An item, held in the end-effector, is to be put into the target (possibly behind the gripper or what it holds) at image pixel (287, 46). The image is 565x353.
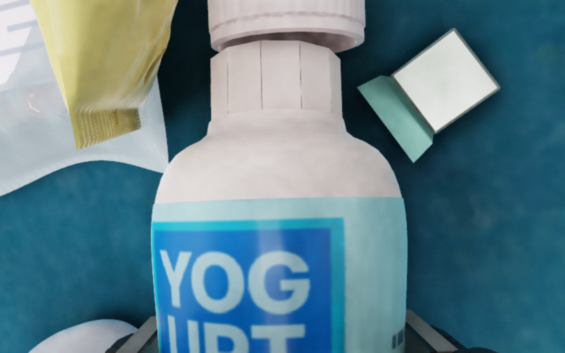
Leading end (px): [275, 64]
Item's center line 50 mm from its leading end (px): [279, 245]
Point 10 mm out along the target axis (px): [288, 83]
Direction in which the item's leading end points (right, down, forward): [-0.03, -1.00, 0.09]
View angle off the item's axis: 71°
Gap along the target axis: 4.4 mm
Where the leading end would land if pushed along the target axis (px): [274, 48]
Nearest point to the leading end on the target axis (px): [288, 62]
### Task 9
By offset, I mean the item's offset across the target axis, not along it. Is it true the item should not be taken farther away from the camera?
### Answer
Yes
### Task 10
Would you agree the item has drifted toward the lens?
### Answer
No
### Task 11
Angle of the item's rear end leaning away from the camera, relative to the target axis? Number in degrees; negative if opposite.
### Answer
-11
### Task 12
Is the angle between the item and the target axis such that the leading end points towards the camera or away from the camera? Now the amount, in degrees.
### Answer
Away, 11°
